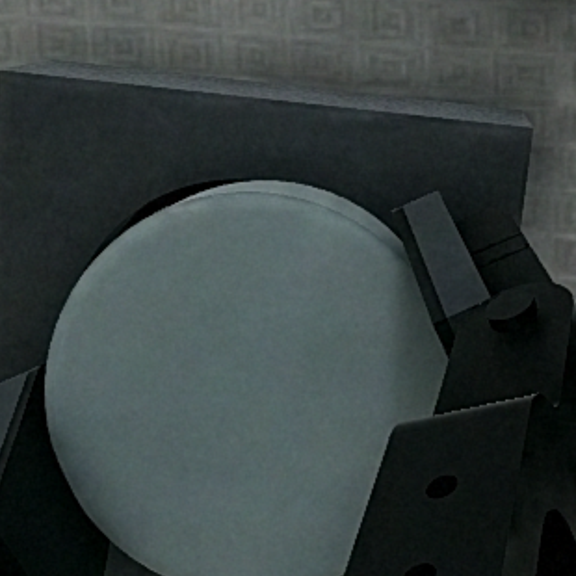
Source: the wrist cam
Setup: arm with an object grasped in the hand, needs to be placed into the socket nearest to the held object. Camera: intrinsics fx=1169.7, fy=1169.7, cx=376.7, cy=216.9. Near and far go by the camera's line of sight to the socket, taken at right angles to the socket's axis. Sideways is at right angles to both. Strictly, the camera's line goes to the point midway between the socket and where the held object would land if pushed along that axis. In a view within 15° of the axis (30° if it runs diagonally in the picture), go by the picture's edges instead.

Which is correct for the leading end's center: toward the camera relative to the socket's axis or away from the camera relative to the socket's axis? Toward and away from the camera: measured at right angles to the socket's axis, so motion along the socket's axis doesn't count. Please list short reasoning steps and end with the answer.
Leading end at (267, 360), socket at (241, 354)
Gap along the axis ≈ 9.0 mm
Pushed straight in, it lands at (275, 342)
Its miss has a component of 26.0 px toward the camera
Scale that way ≈ 6.33 px/mm
Offset = 26.0 / 6.33 = 4.1 mm
So: toward

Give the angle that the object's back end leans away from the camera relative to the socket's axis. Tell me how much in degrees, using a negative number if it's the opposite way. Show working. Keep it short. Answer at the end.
Leading end at (267, 360)
20 mm back along its center line: (251, 394)
If it were straight, that would be at (244, 409)
The difference has a component of 15.4 px toward the camera
At about 7.5 px/mm, that's 15.4 / 7.5 = 2.1 mm
Its back end leans asin(2.1 / 20) = 6° that way, so its leading end points away from the camera
So: -6
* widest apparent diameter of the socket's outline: 354 px
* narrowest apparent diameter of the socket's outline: 335 px
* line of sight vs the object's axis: 14°
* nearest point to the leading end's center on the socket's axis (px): (231, 373)
